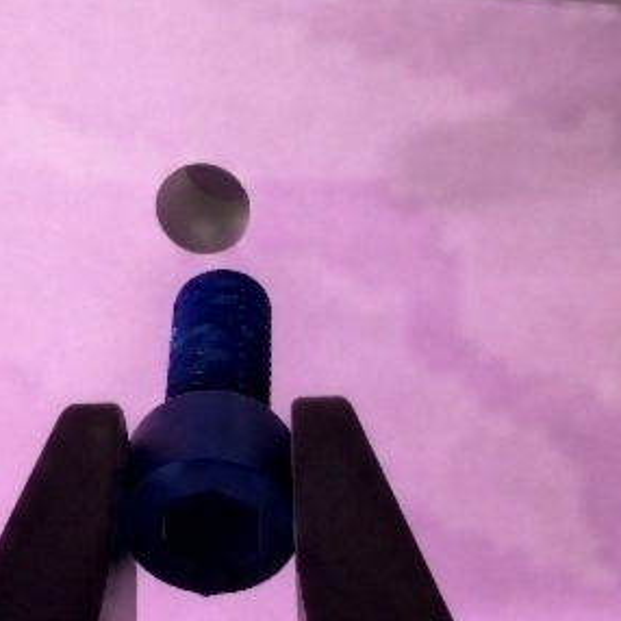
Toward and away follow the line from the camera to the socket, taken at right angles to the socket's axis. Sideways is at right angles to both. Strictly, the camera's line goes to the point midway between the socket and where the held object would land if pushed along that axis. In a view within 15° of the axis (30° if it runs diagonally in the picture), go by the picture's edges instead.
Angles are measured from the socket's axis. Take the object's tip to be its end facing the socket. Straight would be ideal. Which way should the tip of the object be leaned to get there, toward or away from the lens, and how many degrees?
Away from the lens, 5°
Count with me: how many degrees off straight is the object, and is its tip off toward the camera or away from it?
5 degrees, toward the camera.
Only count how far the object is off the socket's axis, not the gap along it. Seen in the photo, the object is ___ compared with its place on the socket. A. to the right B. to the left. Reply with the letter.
A
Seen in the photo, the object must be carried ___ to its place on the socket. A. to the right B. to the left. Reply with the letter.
B
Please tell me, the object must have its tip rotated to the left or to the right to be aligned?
To the right.
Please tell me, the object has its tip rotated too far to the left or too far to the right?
Too far to the left.
